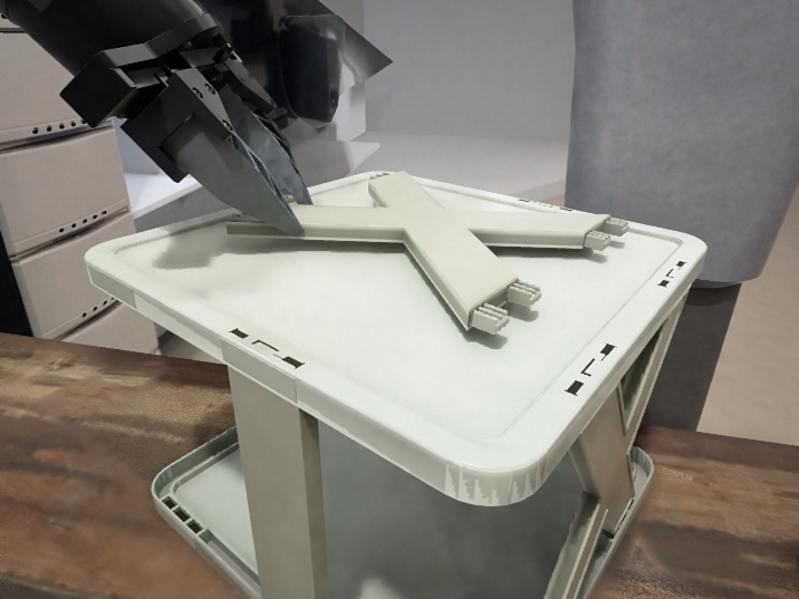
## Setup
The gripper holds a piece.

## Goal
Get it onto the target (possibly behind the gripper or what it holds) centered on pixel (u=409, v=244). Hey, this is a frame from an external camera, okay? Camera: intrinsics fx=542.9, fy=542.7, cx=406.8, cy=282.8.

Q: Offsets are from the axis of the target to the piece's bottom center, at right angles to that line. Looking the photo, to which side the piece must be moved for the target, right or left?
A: Left
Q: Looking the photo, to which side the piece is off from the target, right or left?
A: Right
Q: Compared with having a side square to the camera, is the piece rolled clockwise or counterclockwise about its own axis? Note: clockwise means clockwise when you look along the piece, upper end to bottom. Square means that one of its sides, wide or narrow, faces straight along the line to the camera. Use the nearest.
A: Clockwise
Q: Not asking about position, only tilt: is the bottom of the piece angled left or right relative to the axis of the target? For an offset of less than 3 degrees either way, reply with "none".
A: none
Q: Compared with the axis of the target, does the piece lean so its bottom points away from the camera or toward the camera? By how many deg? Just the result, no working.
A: Away, 0.4 degrees
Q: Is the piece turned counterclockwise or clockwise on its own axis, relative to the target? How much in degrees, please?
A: Clockwise, 0.2 degrees
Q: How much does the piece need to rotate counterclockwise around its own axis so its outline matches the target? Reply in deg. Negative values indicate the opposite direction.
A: 0.2
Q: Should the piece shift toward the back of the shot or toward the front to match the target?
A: Toward the front
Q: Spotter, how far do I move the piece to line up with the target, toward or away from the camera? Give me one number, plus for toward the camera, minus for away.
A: +5 mm
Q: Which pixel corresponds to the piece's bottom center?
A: (425, 232)
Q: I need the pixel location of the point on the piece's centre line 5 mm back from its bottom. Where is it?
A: (426, 224)
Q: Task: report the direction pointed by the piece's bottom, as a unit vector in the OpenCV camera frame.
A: [-0.02, 0.90, 0.43]
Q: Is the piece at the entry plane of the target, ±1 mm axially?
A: No
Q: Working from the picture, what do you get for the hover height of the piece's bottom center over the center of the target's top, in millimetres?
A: 5 mm
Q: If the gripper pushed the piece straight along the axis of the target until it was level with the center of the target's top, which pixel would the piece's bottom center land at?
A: (425, 241)
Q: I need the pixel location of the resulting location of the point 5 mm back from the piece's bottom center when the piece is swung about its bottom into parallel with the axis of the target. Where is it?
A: (426, 224)
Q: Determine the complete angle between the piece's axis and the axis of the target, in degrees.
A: 0.5 degrees
